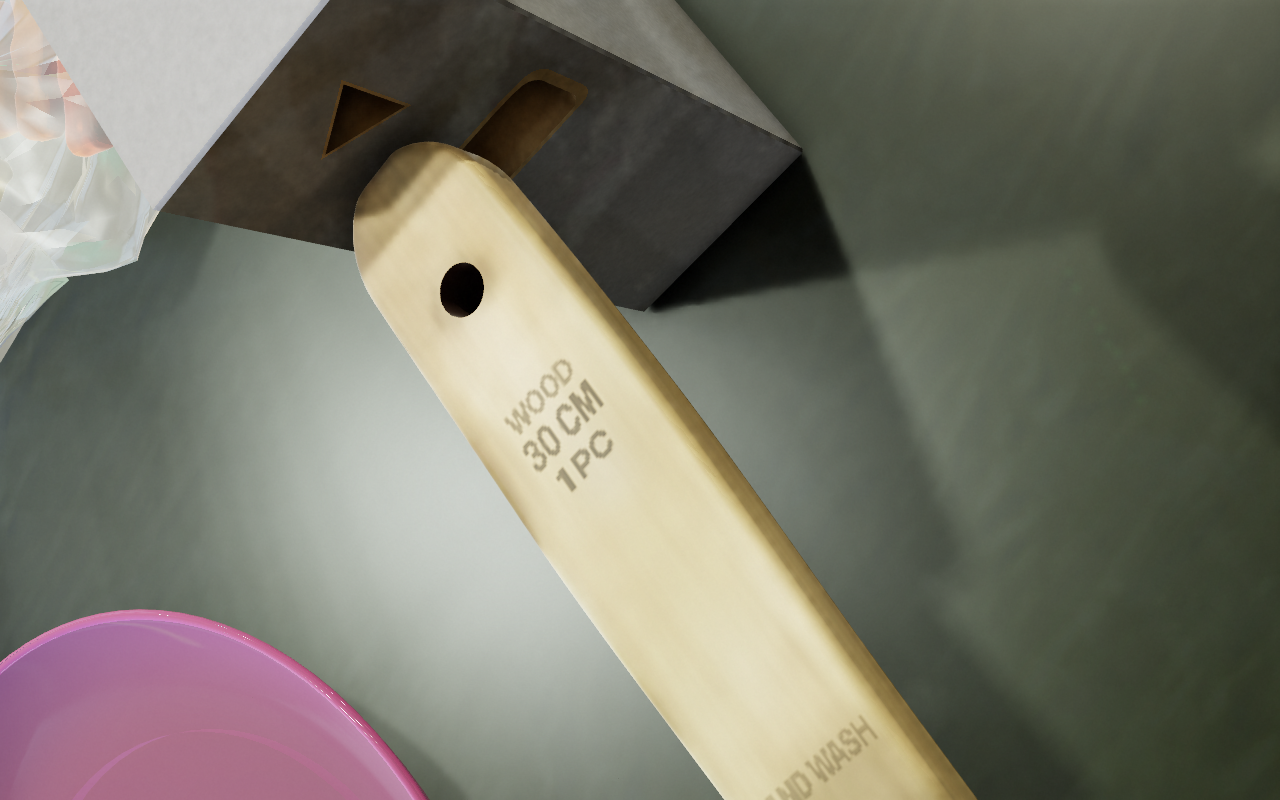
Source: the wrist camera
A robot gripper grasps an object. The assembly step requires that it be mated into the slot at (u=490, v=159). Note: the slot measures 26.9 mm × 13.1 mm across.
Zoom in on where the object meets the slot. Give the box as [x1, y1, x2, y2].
[0, 0, 740, 740]
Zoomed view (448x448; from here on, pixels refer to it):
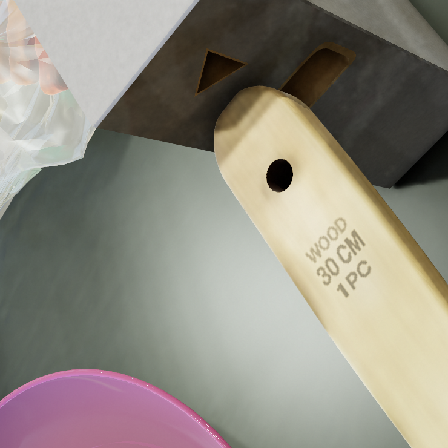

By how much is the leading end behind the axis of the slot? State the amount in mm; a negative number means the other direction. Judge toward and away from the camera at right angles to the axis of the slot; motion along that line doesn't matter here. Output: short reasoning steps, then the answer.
Leading end at (238, 106), slot at (297, 96)
Gap along the axis ≈ 3.5 mm
Pushed straight in, it lands at (229, 94)
Its miss has a component of 40.9 px toward the viewer
Scale that way ≈ 2.57 px/mm
Offset = 40.9 / 2.57 = 15.9 mm
Answer: -15.9

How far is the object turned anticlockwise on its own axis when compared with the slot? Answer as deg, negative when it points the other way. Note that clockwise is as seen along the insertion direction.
1

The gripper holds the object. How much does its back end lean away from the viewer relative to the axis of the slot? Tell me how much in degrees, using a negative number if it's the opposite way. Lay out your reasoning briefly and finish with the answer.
If it were straight, the object would be seen about 57° from end-on
It's seen about 52° from end-on
Its back end leans 57 - 52 = 5° toward the viewer, so its leading end points away from the viewer
Answer: -5
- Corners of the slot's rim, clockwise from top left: (320, 45), (352, 59), (276, 142), (241, 134)
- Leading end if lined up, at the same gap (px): (305, 107)
